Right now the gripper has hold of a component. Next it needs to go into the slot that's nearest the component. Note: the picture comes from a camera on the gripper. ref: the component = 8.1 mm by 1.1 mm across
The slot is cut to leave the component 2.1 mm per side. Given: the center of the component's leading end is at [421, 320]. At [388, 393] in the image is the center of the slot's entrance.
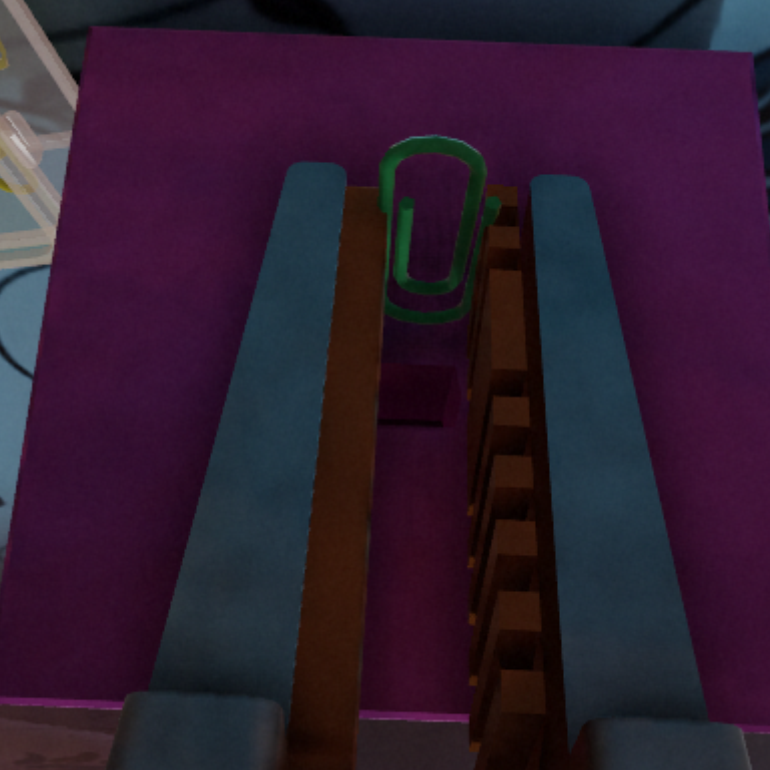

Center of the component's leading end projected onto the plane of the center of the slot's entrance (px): [420, 325]
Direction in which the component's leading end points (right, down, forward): [-0.03, 0.36, 0.93]
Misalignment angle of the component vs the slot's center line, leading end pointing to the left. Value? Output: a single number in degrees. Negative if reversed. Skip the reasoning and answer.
0
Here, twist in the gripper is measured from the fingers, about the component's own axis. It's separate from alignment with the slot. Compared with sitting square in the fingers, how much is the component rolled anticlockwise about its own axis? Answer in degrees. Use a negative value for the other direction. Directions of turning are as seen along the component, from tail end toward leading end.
-1
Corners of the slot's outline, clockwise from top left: [315, 360], [462, 366], [461, 427], [312, 422]
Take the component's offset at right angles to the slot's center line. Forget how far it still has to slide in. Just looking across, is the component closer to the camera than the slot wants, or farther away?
farther away
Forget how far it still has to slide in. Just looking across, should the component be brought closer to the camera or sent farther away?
closer
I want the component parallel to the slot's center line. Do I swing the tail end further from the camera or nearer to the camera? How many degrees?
Nearer, 1 degree
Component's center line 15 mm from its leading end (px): [432, 244]
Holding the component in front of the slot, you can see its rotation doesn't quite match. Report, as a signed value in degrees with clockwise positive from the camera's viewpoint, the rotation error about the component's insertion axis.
+2 degrees
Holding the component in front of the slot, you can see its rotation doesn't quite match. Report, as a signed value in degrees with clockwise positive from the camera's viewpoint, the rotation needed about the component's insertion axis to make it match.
-2 degrees
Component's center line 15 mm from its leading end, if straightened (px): [430, 246]
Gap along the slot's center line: 1 mm
